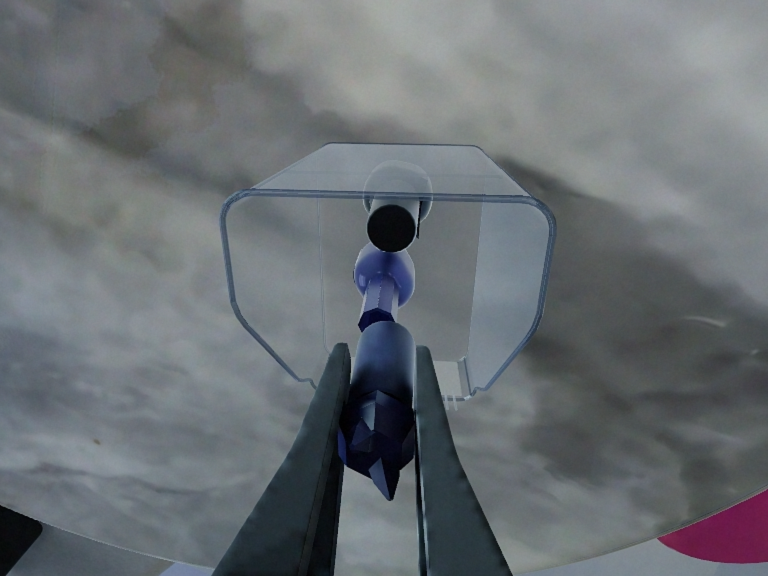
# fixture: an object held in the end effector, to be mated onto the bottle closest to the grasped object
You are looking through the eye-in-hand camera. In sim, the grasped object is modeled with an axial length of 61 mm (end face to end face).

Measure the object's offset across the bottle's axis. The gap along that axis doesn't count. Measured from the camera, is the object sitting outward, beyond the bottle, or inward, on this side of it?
Inward

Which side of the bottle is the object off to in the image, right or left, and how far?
Right, 5 mm
